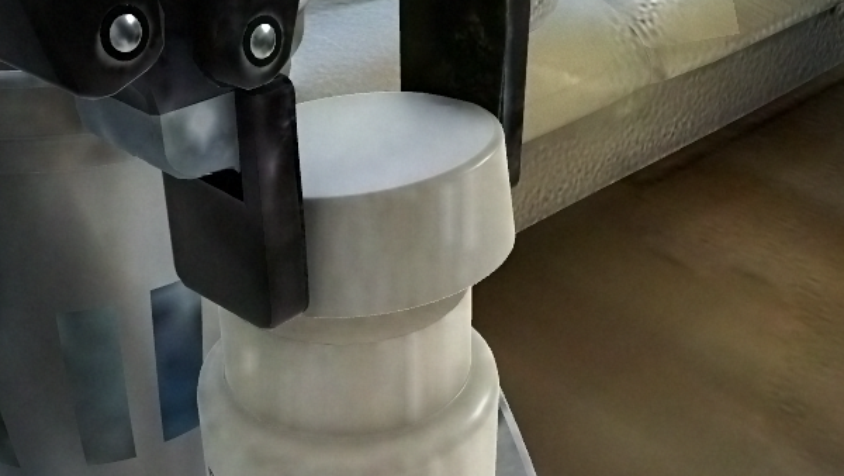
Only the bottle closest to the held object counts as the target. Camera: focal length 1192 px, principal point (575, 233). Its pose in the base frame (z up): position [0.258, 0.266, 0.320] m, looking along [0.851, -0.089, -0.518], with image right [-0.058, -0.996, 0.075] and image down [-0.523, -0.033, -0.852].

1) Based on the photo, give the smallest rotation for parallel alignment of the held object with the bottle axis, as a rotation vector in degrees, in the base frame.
[8, -6, 0]

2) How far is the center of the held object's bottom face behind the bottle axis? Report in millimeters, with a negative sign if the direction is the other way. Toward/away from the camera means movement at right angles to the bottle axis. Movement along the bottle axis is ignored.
-4.0

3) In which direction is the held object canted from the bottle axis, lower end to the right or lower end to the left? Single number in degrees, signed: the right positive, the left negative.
7

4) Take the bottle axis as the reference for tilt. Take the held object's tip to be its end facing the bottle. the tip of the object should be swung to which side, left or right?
left

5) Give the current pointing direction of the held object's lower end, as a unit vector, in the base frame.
[-0.11, -0.14, -0.99]

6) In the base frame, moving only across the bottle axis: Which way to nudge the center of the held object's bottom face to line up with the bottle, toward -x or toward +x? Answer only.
+x

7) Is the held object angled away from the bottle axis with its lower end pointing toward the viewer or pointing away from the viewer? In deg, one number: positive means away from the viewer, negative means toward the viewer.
-7

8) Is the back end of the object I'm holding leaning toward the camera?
No.

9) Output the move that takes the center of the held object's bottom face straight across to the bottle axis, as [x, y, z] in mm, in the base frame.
[3.5, 4.5, 0.0]

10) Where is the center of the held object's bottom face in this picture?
(370, 248)

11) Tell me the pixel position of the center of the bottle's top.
(345, 268)

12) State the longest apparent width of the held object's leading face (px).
294

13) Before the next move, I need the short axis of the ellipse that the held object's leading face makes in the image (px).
123

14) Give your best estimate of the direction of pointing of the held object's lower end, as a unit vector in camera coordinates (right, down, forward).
[0.07, 0.90, 0.43]

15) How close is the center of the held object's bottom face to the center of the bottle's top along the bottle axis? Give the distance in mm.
6.3 mm

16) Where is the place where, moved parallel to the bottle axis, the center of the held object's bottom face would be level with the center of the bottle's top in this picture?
(371, 281)
